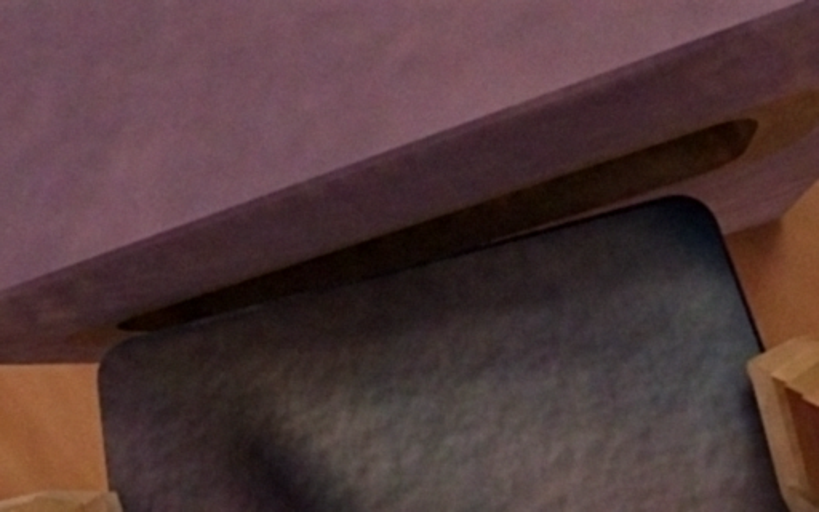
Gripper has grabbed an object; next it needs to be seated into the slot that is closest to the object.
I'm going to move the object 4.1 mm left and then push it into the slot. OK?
Not yet. That move goes the wrong way. Swing the object's back end 4 degrees farther from the camera, pivoting on its leading end. Roll it 11 degrees counterclockwise, as seen from its back end. Shift the object 4.1 mm right. Then push it straight in.
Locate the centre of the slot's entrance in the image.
(419, 245)
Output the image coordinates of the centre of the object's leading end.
(395, 277)
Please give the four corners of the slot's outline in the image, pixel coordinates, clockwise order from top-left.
(97, 329), (766, 108), (740, 162), (196, 334)
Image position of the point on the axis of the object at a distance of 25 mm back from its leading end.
(440, 468)
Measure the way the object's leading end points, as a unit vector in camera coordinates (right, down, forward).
[-0.23, -0.93, 0.28]
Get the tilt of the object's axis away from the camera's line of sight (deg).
75 degrees
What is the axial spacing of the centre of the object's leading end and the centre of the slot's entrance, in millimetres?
3.3 mm
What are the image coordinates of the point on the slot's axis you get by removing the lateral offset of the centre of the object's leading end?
(425, 269)
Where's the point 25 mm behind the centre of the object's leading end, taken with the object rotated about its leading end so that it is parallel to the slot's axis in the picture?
(444, 467)
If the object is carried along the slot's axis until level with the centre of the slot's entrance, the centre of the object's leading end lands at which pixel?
(389, 253)
